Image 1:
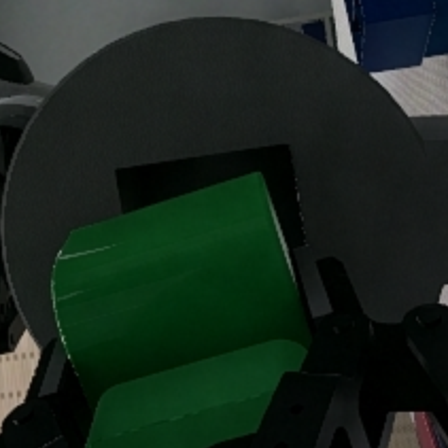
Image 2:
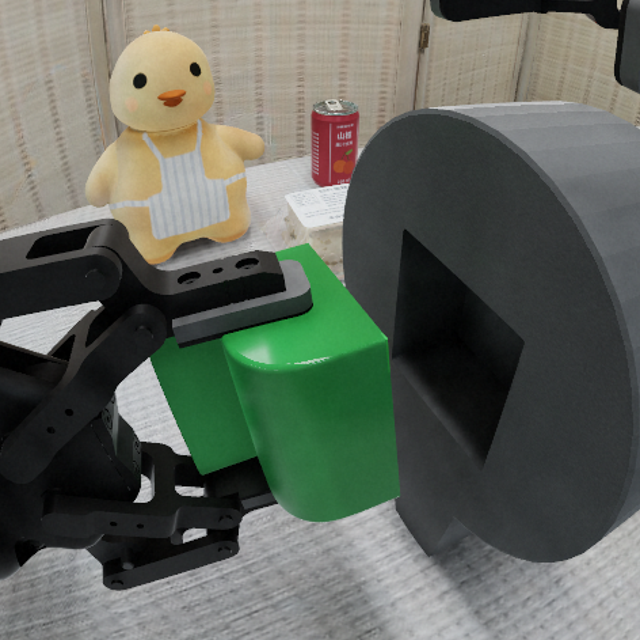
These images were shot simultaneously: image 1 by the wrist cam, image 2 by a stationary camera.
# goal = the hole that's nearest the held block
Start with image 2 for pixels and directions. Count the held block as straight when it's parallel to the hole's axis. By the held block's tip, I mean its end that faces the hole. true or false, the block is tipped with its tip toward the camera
true
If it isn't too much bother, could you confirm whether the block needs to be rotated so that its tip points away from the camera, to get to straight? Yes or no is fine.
Yes
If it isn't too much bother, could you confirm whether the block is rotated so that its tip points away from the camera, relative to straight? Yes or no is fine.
No
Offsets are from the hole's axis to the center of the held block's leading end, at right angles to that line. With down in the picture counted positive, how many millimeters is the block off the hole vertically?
-6.1 mm
